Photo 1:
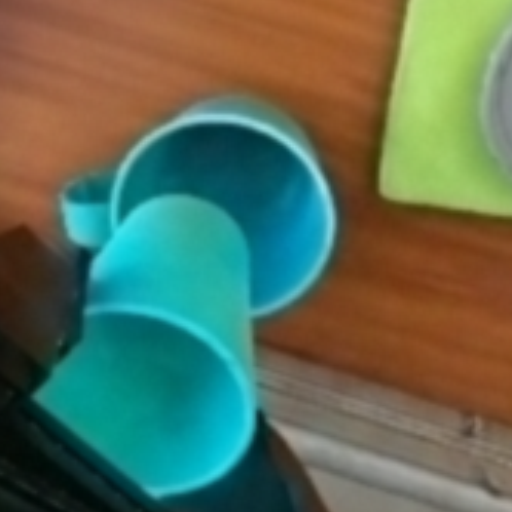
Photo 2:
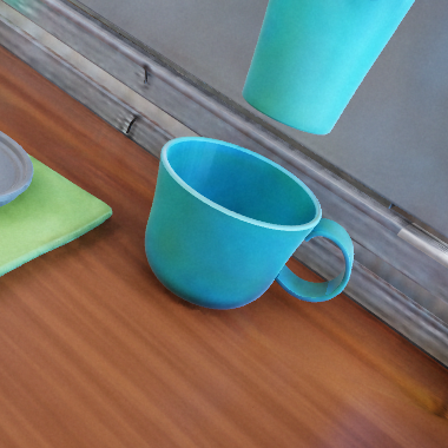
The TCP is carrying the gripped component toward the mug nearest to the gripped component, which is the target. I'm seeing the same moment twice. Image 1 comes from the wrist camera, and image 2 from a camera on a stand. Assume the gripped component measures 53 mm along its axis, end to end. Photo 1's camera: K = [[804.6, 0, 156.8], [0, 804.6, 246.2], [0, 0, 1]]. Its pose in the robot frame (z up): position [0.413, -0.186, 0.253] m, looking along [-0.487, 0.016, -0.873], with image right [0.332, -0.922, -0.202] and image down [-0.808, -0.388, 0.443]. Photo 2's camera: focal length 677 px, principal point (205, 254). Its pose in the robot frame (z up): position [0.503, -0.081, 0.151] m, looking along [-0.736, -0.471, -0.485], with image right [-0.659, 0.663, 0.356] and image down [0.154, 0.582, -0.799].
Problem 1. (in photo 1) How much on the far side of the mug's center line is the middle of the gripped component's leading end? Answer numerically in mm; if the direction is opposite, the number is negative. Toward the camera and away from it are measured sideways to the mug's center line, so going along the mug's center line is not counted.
-4

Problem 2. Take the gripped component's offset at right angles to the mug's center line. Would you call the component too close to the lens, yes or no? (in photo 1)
Yes

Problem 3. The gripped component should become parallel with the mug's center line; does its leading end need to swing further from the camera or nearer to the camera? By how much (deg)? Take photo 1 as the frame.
3° further

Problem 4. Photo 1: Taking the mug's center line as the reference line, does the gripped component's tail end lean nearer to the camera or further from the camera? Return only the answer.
further

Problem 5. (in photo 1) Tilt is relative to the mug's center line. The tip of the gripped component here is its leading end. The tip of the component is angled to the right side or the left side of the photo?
It is angled to the left side.
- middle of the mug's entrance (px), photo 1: (219, 224)
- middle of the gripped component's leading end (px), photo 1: (182, 252)
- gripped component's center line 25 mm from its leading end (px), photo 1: (162, 314)
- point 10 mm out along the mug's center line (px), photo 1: (213, 241)
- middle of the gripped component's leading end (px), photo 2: (285, 113)
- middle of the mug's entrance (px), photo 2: (243, 178)
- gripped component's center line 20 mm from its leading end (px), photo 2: (313, 52)
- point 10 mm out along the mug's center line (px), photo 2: (255, 152)
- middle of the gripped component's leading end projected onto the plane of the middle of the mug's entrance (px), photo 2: (250, 189)
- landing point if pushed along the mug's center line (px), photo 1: (201, 203)

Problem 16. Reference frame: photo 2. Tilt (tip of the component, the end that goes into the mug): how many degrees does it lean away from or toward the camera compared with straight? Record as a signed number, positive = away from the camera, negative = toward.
-3°

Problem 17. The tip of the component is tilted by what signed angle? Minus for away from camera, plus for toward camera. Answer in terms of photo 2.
+3°
